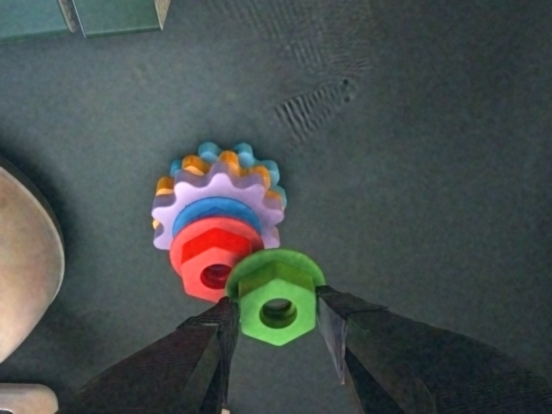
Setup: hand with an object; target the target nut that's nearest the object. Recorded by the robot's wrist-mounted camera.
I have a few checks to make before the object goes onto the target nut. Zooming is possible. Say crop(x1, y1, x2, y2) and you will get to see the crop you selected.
crop(100, 60, 440, 400)
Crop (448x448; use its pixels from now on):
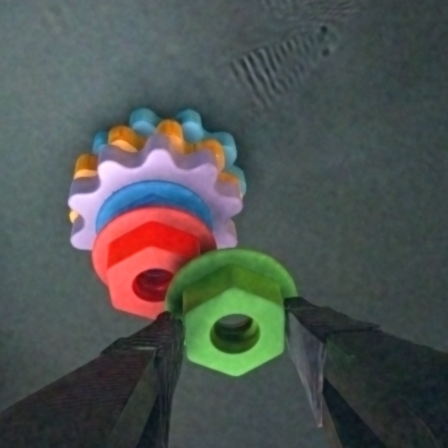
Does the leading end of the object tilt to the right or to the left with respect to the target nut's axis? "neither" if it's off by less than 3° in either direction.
neither
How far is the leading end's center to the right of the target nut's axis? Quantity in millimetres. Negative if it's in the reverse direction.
19.4
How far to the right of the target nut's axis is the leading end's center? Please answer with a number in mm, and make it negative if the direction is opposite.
19.4
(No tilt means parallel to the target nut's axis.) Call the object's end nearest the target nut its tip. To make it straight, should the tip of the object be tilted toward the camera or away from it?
The tip should be tilted 11° toward the camera.
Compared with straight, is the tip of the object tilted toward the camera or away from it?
The tip is tilted 11° away from the camera.
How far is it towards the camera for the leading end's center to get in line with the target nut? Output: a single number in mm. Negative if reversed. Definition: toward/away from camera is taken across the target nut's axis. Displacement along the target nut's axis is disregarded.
3.3
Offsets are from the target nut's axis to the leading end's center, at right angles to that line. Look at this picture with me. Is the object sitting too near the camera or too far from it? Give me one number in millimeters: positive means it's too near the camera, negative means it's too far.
-3.3 mm
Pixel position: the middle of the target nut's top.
(155, 286)
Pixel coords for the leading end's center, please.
(231, 302)
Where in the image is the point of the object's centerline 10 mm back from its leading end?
(234, 326)
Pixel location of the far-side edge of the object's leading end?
(232, 353)
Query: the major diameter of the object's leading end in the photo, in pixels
132 px
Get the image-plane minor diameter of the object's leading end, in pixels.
107 px
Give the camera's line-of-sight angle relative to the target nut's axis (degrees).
46°
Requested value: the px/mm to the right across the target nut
3.8
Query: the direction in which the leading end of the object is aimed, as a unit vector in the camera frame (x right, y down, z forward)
[-0.08, -0.44, 0.90]
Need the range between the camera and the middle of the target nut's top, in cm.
15.9 cm
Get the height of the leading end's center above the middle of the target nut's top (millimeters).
4.7 mm
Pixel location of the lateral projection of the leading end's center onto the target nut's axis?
(155, 299)
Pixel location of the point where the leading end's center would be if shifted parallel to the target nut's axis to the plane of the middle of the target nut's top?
(229, 289)
